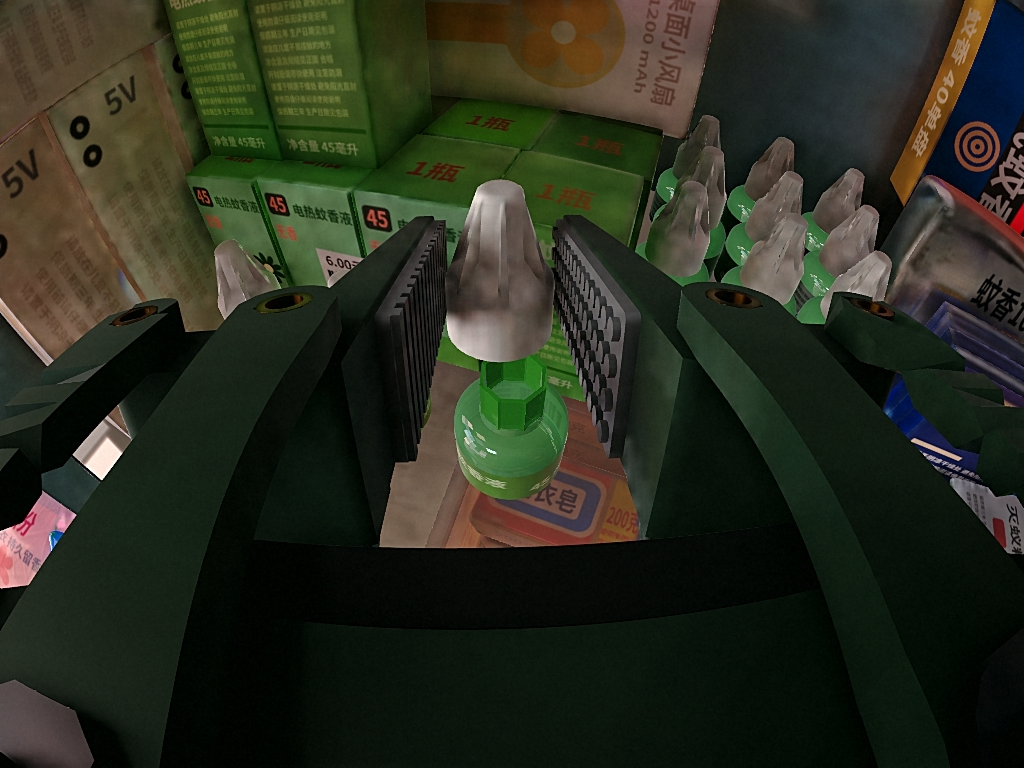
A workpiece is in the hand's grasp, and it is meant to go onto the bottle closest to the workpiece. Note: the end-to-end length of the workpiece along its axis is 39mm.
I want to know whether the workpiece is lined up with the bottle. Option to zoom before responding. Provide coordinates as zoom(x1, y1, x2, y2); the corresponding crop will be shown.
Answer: zoom(340, 170, 680, 510)
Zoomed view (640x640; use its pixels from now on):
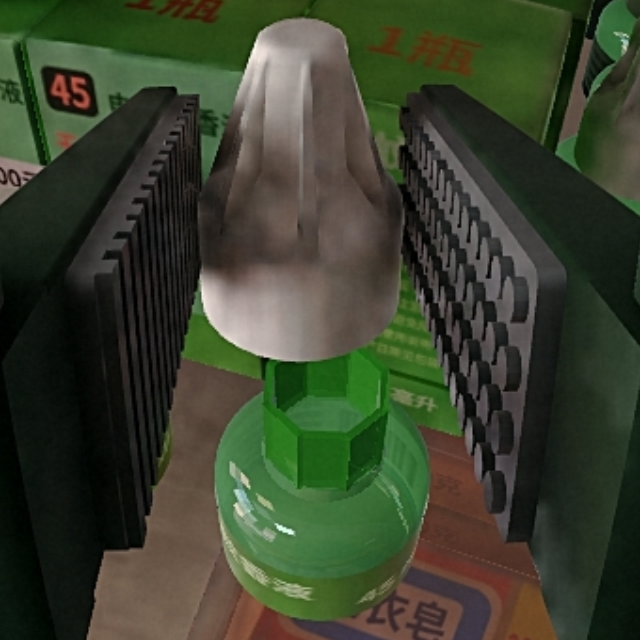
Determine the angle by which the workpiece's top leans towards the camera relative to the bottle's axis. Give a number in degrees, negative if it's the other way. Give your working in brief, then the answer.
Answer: If it were straight, the workpiece would be seen about 42° from end-on
It's seen about 48° from end-on
Its top leans 48 - 42 = 6° further from the camera, so its lower end points nearer to the camera
So: -6
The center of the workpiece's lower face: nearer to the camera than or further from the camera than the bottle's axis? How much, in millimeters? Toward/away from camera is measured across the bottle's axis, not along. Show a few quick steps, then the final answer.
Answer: Lower end at [300, 291], bottle at [326, 386]
Gap along the axis ≈ 25.8 mm
Pushed straight on, it lands at [299, 399]
Its miss has a component of 14.2 px nearer to the camera
Scale that way ≈ 5.1 px/mm
Offset = 14.2 / 5.1 = 2.8 mm
So: 2.8 mm nearer
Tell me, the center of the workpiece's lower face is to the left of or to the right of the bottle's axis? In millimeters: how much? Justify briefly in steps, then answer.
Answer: Lower end at [300, 291], bottle at [326, 386]
Gap along the axis ≈ 25.8 mm
Pushed straight on, it lands at [299, 399]
Its miss has a component of 26.7 px to the left
Scale that way ≈ 6.24 px/mm
Offset = 26.7 / 6.24 = 4.3 mm
So: 4.3 mm left
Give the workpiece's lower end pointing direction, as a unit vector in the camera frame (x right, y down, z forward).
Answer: [-0.02, 0.66, 0.75]
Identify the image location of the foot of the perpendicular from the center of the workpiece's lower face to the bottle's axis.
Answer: [331, 277]
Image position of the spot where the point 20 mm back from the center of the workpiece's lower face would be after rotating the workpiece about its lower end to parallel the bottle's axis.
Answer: [301, 183]
